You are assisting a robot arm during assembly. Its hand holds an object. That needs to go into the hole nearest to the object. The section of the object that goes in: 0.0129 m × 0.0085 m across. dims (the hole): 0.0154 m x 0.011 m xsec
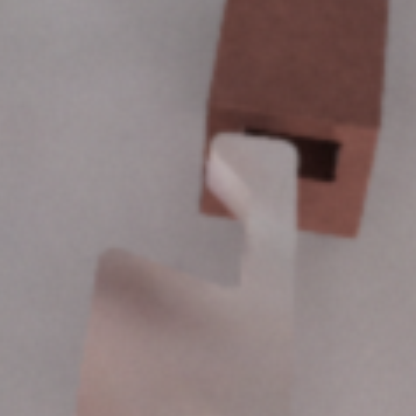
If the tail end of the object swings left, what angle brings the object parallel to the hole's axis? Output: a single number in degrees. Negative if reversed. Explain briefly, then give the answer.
Leading end at (251, 154)
30 mm back along its center line: (241, 331)
If it were straight, that would be at (224, 335)
The difference has a component of 16.6 px right
At about 7.44 px/mm, that's 16.6 / 7.44 = 2.2 mm
Its tail end leans asin(2.2 / 30) = 4° that way, so its leading end points left
Answer: 4
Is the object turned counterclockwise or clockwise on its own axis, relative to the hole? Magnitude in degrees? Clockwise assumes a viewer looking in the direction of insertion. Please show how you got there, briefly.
Across its leading end, its midline runs from (210, 148) to (292, 159)
Matched to the hole, that would run from (210, 150) to (292, 158)
So it's rolled about 3° clockwise
Answer: clockwise, 3°
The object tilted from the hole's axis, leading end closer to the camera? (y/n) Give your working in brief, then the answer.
If it were straight, the object would be seen about 55° from end-on
It's seen about 52° from end-on
Its tail end leans 55 - 52 = 3° closer to the camera, so its leading end points farther from the camera
Answer: no
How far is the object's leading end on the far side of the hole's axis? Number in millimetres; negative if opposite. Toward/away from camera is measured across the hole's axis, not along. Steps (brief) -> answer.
Leading end at (251, 154), hole at (288, 155)
Gap along the axis ≈ 6.5 mm
Pushed straight in, it lands at (256, 119)
Its miss has a component of 30.5 px closer to the camera
Scale that way ≈ 3.84 px/mm
Offset = 30.5 / 3.84 = 7.9 mm
Answer: -7.9
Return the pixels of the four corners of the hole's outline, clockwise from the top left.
(242, 127), (341, 142), (334, 183), (238, 168)
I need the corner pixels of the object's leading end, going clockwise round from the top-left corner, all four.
(213, 130), (296, 141), (288, 176), (207, 166)
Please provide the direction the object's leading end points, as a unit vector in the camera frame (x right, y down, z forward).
[0.10, -0.63, 0.77]
